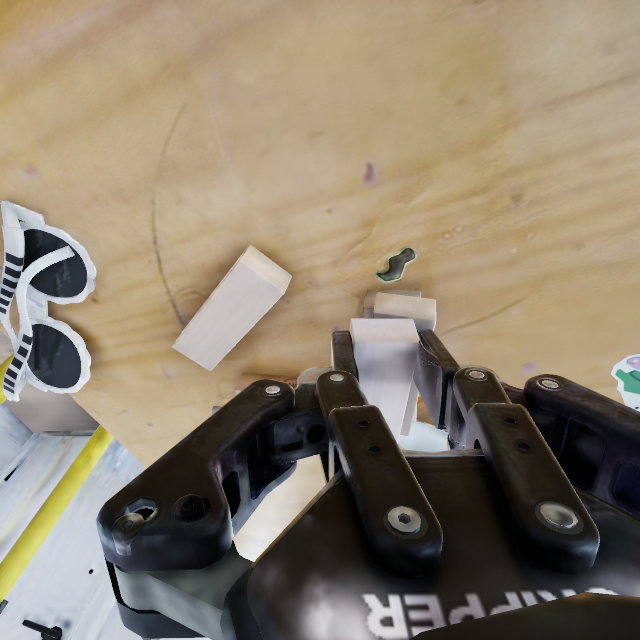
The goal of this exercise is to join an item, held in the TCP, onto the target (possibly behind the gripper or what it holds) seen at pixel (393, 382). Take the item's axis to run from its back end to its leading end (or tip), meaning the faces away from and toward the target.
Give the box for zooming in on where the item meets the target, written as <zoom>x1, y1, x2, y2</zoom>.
<zoom>220, 200, 480, 460</zoom>
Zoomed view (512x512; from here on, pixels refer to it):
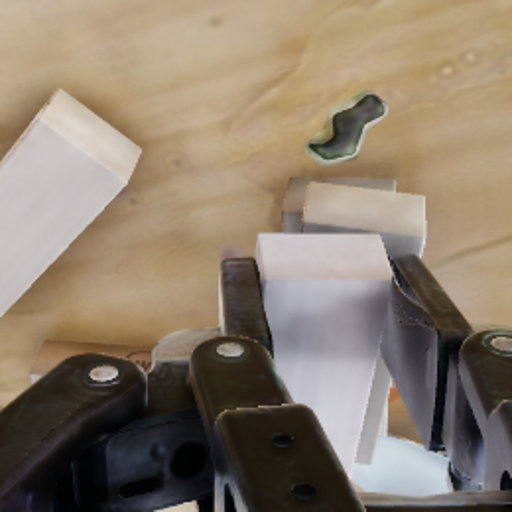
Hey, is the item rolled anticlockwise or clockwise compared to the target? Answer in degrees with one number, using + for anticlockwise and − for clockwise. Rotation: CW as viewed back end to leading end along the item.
-1
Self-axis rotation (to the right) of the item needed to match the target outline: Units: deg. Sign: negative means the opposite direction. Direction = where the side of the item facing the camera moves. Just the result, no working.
-1
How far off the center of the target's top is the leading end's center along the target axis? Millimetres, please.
4 mm
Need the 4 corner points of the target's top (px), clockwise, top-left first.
[300, 219], [428, 236], [373, 468], [274, 451]
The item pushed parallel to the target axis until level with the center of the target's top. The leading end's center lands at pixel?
[301, 351]
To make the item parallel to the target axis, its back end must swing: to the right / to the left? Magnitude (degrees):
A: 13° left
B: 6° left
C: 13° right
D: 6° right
A
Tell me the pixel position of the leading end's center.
[299, 366]
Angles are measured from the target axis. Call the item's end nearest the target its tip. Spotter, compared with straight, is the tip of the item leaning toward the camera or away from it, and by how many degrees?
Away from the camera, 2°
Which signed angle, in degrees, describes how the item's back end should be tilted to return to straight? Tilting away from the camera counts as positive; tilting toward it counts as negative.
+2°
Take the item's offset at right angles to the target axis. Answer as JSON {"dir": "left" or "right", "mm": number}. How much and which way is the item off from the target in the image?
{"dir": "left", "mm": 9}
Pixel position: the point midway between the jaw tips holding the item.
[314, 301]
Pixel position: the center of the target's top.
[340, 358]
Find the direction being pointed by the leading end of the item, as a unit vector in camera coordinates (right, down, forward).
[-0.03, -0.61, 0.79]
